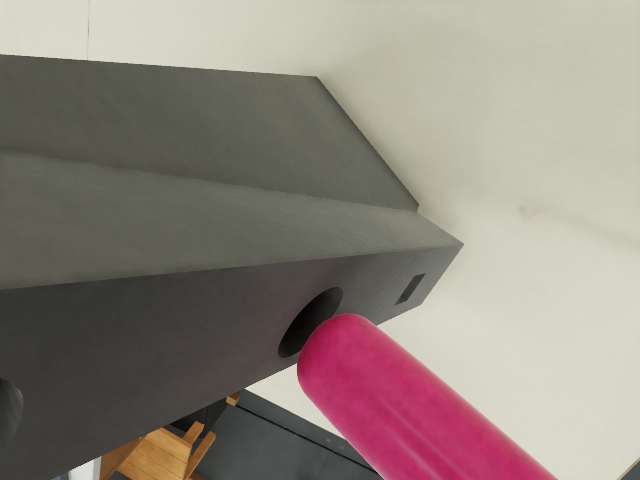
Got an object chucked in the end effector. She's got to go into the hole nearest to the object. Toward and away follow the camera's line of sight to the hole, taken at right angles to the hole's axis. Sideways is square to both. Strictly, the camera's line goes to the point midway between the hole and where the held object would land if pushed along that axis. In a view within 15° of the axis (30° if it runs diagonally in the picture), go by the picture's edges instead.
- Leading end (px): (314, 334)
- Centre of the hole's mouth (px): (311, 322)
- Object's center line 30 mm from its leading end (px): (420, 434)
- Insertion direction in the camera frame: [-0.70, -0.57, 0.43]
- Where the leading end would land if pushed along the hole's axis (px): (301, 322)
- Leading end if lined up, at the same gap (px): (323, 334)
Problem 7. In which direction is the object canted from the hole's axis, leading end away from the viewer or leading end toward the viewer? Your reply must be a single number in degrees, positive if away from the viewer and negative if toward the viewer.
-1
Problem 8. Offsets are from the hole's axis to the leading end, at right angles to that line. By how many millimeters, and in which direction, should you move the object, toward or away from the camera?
5.3 mm away from the camera
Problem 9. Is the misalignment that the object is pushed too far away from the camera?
No
